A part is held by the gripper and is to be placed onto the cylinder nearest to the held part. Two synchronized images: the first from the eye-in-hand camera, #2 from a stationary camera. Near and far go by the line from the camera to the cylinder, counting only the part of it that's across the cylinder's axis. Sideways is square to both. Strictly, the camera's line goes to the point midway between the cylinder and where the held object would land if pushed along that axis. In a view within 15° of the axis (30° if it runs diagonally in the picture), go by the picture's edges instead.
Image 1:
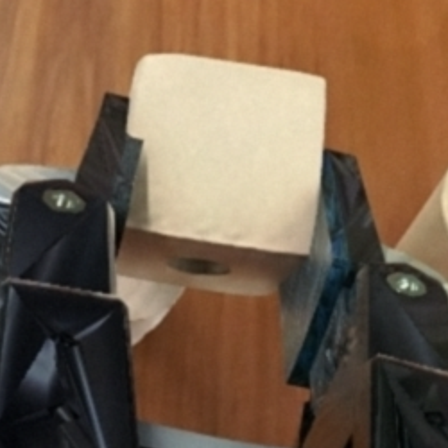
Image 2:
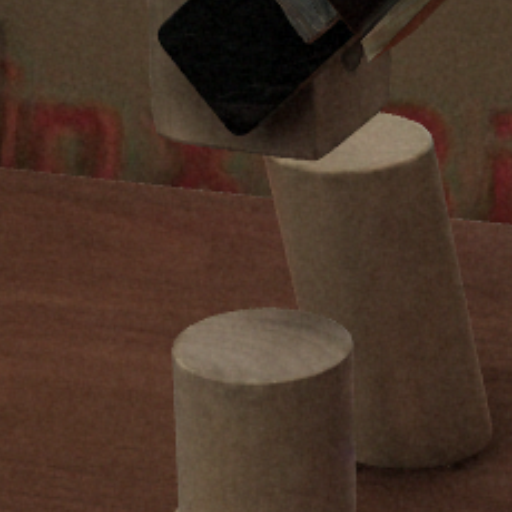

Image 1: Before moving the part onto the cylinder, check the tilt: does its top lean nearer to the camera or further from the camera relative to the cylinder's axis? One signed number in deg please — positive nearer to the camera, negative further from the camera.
0

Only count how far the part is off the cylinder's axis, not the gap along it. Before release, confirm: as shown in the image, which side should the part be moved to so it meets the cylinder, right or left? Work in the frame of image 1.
Left

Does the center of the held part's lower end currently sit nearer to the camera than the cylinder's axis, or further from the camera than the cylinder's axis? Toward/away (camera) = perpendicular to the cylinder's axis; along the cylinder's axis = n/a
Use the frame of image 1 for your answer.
Further

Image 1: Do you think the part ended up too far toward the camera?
No
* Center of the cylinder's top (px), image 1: (125, 253)
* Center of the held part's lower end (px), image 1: (193, 207)
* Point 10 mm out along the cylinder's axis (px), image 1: (129, 240)
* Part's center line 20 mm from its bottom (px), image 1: (214, 169)
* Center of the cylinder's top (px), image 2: (262, 344)
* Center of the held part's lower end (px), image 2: (271, 122)
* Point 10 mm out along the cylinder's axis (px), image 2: (260, 286)
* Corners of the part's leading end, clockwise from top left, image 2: (147, 142), (228, 82), (392, 103), (317, 165)
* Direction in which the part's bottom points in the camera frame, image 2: [0.03, 0.92, 0.38]
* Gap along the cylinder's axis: 34.1 mm
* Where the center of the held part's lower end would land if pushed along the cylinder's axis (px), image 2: (278, 320)
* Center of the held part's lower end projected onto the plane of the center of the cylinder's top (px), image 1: (169, 253)
